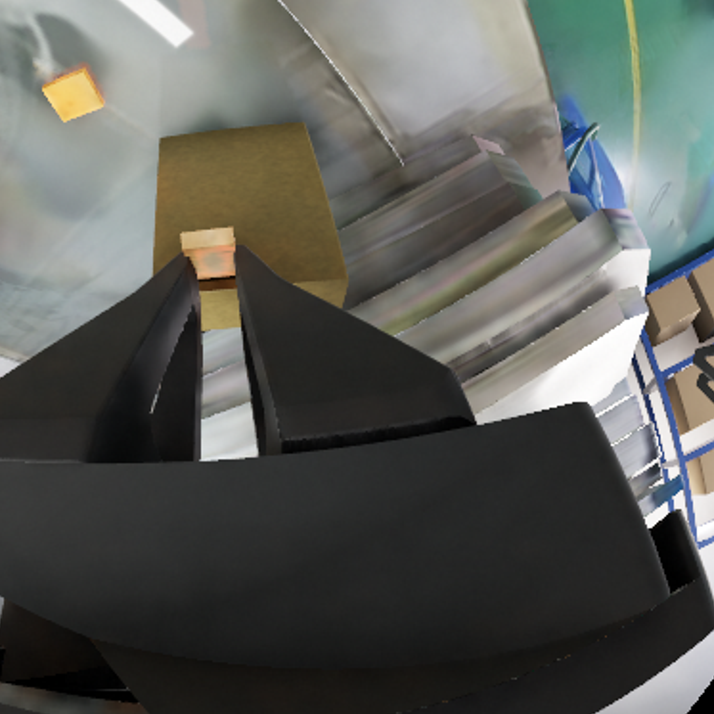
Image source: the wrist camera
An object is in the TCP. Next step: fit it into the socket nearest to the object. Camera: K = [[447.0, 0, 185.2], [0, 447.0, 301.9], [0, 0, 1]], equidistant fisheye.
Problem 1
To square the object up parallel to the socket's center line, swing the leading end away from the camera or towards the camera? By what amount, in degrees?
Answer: 21° towards

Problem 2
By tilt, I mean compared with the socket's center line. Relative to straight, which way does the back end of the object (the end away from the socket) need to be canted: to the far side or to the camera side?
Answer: Far side

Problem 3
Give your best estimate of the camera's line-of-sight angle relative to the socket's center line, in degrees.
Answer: 36

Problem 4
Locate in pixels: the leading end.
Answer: (217, 270)

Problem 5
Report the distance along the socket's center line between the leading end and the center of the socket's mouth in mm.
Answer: 2.7 mm

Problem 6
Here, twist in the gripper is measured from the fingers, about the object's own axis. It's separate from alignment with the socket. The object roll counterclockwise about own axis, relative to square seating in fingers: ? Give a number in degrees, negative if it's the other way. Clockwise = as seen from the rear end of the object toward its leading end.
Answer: 0

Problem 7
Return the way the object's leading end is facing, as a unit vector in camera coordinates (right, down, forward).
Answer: [0.15, 0.18, 0.97]

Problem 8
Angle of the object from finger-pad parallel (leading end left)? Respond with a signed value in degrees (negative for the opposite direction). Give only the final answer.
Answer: 0

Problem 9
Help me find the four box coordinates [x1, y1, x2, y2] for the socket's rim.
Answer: [191, 255, 245, 282]

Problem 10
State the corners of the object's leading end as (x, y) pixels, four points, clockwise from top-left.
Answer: (196, 266), (237, 261), (238, 274), (197, 279)

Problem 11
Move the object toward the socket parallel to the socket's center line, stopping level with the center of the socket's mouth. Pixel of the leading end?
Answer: (218, 275)

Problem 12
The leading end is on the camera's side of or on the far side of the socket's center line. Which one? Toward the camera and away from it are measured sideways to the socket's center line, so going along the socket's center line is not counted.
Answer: camera's side

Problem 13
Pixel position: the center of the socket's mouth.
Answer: (218, 269)

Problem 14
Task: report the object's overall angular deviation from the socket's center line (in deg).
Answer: 21
